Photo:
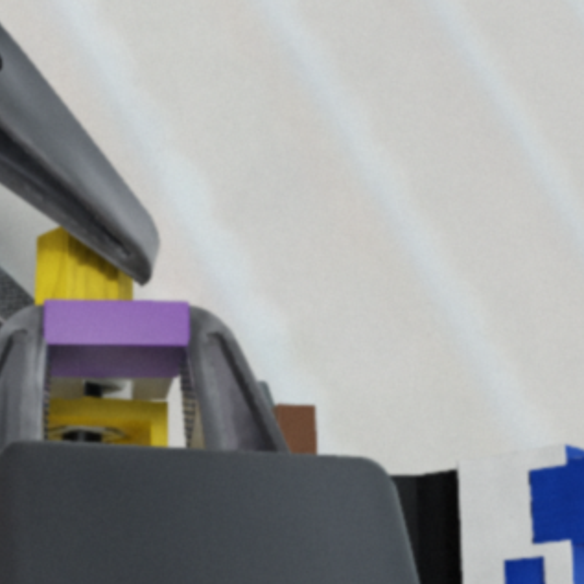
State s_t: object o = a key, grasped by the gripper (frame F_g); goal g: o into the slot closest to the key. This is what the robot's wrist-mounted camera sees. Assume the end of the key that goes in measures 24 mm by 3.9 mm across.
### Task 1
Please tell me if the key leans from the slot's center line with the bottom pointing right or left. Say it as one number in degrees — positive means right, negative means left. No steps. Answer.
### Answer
9
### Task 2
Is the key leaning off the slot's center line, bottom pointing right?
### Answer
yes
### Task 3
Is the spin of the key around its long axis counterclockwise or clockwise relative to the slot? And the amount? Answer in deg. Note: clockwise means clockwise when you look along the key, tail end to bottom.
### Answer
counterclockwise, 1°
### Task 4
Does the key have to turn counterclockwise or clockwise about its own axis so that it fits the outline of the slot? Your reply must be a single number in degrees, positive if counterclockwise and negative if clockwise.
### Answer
-1
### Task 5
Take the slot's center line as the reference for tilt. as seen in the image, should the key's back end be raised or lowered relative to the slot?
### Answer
it should be lowered.
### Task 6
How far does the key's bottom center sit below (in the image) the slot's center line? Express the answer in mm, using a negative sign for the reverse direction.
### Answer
-6.6
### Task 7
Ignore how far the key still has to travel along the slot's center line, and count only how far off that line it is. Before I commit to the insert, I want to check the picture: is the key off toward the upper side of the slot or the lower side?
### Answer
It's off toward the upper side in the picture.
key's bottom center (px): (106, 394)
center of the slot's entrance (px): (94, 433)
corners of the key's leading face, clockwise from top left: (50, 387), (161, 388), (161, 401), (50, 400)
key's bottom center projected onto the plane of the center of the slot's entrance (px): (99, 402)
